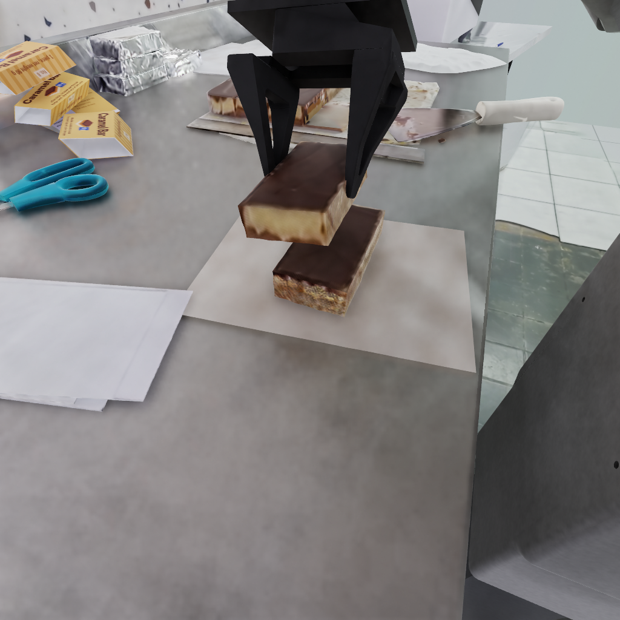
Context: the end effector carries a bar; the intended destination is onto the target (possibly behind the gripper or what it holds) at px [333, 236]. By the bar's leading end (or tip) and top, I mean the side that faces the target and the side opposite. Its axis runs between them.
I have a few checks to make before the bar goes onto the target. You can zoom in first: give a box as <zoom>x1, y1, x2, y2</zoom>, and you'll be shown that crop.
<zoom>190, 100, 460, 370</zoom>
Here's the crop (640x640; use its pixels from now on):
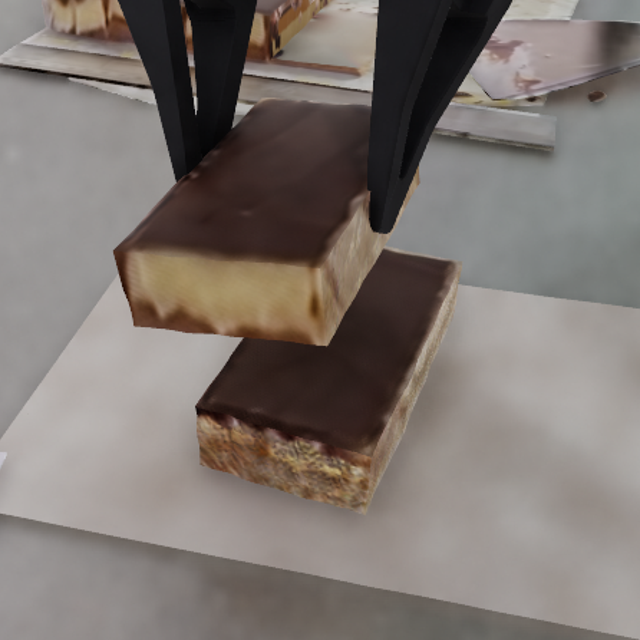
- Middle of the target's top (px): [340, 324]
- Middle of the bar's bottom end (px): [290, 245]
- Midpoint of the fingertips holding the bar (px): [285, 221]
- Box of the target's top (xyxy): [191, 229, 461, 452]
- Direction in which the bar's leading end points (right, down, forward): [0.11, 0.70, 0.71]
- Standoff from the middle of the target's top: 26.7 mm
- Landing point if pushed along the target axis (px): [289, 320]
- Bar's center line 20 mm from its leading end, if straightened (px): [291, 182]
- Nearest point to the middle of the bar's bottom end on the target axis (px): [345, 249]
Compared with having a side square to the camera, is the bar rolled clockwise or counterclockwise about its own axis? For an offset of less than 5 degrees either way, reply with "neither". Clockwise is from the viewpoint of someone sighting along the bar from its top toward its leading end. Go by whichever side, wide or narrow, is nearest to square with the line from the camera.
Clockwise
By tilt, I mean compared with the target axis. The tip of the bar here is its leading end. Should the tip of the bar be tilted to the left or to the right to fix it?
The tip should be tilted to the left.
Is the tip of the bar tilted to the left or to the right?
The tip is tilted to the right.
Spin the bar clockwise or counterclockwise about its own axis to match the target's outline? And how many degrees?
0 degrees
